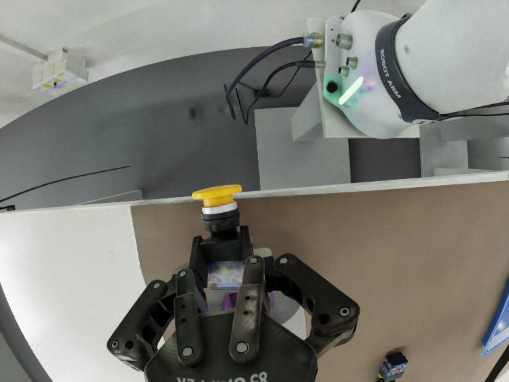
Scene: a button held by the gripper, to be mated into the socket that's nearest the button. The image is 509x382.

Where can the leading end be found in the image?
[233, 281]
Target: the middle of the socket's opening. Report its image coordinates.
[247, 300]
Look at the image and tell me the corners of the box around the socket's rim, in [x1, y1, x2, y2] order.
[223, 287, 272, 313]
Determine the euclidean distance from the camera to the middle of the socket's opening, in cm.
20.3 cm
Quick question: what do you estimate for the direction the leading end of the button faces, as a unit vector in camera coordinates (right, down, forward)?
[0.15, 0.99, 0.08]
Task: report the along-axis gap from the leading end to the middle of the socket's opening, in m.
0.0208
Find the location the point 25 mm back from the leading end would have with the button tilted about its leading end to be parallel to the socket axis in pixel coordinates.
[227, 254]
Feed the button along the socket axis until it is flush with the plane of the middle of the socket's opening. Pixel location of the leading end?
[238, 302]
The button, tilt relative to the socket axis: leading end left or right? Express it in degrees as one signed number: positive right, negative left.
-1
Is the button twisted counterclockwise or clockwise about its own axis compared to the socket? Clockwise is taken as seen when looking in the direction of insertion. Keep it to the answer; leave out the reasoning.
clockwise
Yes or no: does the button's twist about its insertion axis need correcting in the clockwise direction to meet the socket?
No
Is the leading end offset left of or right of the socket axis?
left
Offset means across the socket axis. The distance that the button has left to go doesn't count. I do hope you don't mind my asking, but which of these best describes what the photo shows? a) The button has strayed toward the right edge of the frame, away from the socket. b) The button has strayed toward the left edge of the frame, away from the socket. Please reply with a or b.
b
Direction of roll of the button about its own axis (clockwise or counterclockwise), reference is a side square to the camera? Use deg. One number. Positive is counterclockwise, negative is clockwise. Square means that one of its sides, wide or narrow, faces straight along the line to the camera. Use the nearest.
-22
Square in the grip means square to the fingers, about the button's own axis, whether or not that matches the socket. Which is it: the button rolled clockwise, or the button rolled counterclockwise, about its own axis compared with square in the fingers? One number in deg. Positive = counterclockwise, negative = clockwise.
-12
